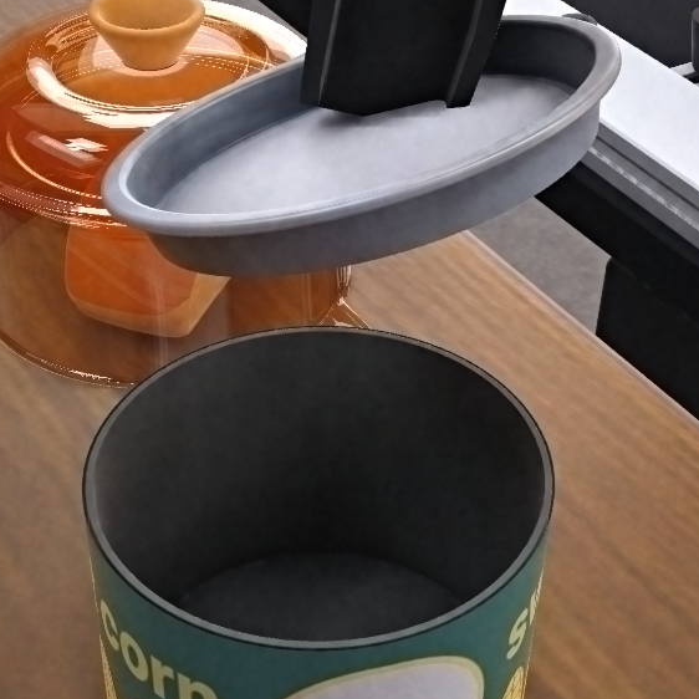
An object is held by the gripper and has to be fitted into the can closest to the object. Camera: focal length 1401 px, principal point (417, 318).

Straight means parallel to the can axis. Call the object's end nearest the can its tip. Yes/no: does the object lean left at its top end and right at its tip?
yes
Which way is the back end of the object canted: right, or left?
It's canted left.
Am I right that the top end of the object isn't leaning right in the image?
Yes
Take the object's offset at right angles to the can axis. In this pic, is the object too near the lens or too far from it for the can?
Too far
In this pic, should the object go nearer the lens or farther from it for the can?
Nearer
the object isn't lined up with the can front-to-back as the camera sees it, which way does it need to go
forward, toward the camera
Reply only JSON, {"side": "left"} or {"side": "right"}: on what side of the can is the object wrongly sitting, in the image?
{"side": "right"}
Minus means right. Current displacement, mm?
-6 mm
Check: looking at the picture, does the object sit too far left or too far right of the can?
Too far right
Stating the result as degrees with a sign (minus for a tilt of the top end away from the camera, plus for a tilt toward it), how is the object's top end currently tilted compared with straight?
-11°
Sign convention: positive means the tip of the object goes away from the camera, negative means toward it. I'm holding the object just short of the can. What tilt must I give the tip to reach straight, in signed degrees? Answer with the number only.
11
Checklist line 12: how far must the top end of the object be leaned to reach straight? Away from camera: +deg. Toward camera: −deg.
-11°
